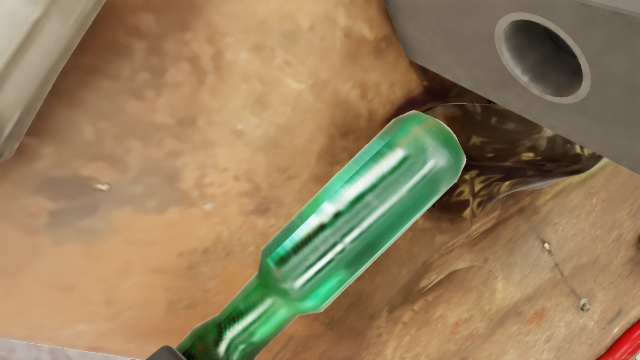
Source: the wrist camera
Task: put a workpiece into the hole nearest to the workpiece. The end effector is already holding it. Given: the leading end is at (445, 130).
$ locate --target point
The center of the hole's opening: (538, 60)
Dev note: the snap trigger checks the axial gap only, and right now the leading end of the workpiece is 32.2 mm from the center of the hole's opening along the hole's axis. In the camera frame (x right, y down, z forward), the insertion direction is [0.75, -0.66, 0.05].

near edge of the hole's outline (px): (563, 39)
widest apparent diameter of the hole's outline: 97 px
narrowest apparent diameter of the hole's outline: 57 px
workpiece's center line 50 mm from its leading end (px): (312, 260)
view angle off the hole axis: 59 degrees
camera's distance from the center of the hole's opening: 13.9 cm
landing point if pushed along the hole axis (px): (531, 52)

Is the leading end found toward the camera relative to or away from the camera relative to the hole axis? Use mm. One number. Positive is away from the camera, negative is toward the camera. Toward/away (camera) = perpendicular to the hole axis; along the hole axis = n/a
0.1

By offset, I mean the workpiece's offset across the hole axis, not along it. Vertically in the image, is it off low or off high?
High

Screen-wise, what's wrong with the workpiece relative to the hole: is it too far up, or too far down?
It's too far up on the screen.

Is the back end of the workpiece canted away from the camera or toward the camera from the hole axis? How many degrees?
away, 1 degree

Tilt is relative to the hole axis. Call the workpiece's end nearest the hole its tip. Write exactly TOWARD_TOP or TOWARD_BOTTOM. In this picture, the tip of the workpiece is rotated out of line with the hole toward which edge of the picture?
TOWARD_TOP

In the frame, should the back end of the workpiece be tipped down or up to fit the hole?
up
